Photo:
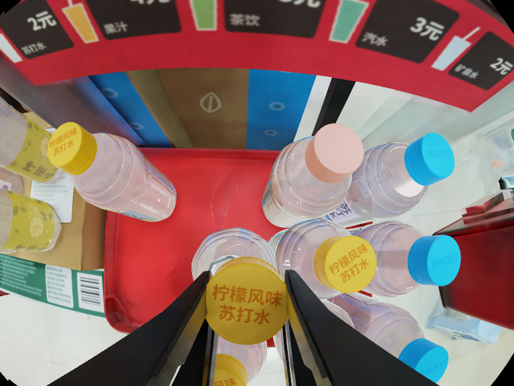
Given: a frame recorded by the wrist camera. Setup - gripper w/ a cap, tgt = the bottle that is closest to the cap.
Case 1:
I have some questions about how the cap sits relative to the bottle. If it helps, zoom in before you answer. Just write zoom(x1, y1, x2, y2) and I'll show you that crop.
zoom(150, 210, 310, 370)
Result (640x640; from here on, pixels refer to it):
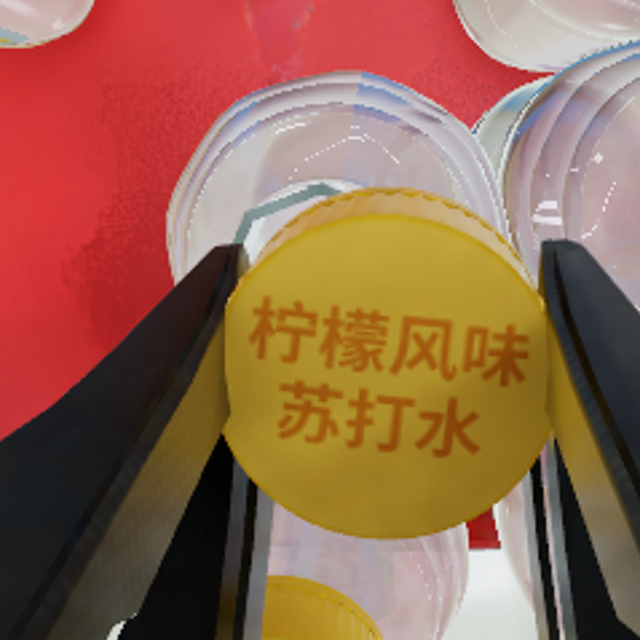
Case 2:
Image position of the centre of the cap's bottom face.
(388, 336)
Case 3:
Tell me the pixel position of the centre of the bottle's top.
(321, 288)
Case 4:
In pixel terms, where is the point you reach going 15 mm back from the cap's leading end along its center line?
(385, 374)
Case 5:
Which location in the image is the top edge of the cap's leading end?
(388, 185)
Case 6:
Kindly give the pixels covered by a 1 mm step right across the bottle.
8.3
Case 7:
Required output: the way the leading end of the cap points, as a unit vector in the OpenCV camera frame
[-0.02, 0.16, 0.99]
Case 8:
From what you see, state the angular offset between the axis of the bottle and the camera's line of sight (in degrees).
9°
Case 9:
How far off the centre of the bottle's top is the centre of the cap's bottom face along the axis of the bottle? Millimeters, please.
Hard to tell from nearly end-on: about 16 to 30 mm. A side view would settle it.
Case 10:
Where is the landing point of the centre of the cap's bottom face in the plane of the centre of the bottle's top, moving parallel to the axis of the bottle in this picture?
(386, 306)
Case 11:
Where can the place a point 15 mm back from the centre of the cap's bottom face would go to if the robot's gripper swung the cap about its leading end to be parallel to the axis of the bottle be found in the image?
(391, 367)
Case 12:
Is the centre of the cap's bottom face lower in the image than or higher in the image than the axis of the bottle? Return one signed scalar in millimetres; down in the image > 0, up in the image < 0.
+2
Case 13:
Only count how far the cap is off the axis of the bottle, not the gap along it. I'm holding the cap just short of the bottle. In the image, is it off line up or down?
down
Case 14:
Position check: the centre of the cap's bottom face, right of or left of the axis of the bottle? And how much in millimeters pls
right, 8 mm
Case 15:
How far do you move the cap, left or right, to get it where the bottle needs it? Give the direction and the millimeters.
8 mm left
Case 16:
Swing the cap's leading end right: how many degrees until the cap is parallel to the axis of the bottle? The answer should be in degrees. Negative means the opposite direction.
-2
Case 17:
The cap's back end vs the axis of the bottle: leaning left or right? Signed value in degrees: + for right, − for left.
-2
